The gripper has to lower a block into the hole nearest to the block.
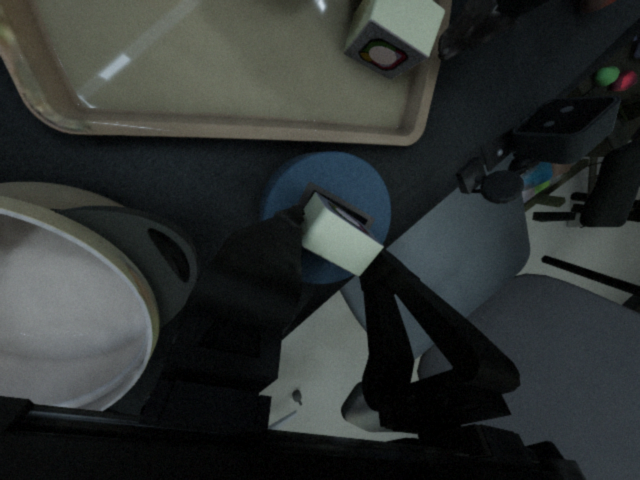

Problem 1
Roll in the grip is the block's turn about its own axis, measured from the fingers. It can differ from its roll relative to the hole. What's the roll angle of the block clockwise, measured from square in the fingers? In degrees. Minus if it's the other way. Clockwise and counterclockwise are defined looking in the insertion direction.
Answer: 6.7

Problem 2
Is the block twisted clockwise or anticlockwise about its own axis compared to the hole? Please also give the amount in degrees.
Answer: 4.9 deg clockwise

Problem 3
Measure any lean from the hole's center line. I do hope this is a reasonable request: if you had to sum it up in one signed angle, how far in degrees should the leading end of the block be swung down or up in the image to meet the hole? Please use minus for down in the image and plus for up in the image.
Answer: -3.4°

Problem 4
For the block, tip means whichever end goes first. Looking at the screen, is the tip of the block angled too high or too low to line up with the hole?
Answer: Too high

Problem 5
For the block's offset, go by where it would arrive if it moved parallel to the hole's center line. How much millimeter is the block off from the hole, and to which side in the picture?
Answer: 3.3 mm to the left

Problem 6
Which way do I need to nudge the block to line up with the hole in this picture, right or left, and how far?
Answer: Right, 3.3 mm

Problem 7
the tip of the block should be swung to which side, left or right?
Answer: left

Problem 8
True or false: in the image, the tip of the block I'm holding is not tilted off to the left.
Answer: True

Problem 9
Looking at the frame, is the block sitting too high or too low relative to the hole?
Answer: Too high
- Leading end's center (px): (329, 222)
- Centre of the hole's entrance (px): (332, 224)
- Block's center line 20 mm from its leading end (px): (336, 234)
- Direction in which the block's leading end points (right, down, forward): [-0.15, -0.40, 0.90]
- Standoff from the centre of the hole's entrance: 3.8 mm
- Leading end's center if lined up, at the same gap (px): (334, 226)
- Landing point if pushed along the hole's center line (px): (327, 220)
